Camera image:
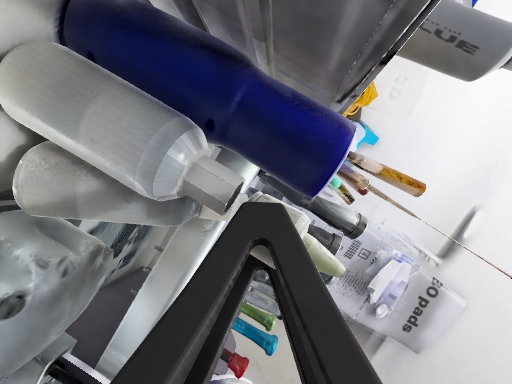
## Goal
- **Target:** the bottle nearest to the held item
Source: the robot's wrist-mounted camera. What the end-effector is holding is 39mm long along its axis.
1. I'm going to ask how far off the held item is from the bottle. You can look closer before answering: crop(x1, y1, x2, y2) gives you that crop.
crop(150, 90, 390, 330)
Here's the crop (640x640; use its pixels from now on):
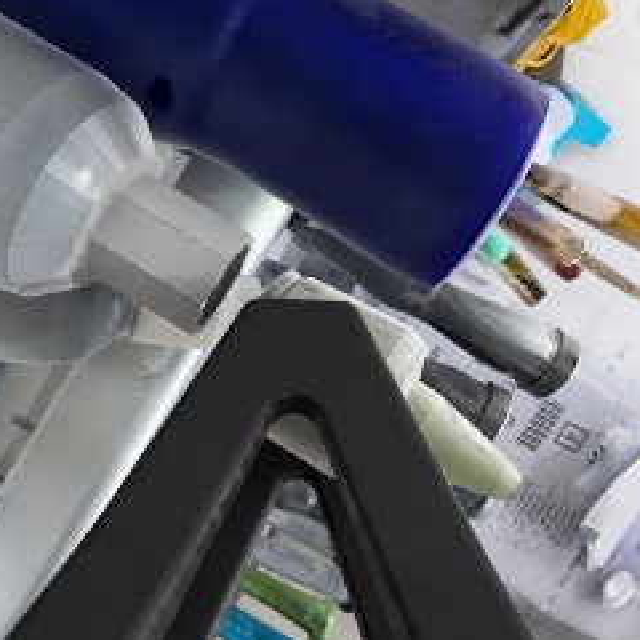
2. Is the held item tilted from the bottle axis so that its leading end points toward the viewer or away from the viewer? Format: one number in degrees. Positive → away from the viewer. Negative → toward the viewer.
15
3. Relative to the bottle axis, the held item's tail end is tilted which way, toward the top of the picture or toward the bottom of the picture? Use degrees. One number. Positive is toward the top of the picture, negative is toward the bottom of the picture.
2
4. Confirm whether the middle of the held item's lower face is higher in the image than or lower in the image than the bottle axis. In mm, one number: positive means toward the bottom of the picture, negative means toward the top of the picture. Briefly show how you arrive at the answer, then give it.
Leading end at (261, 339), bottle at (224, 285)
Gap along the axis ≈ 8.9 mm
Pushed straight on, it lands at (209, 308)
Its miss has a component of 26.8 px toward the bottom of the picture
Scale that way ≈ 6.73 px/mm
Offset = 26.8 / 6.73 = 4.0 mm
Answer: 4.0
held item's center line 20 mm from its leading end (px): (382, 407)
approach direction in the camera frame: [-0.86, -0.51, 0.07]
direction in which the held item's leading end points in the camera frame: [-0.85, -0.43, 0.31]
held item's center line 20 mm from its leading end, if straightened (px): (378, 410)
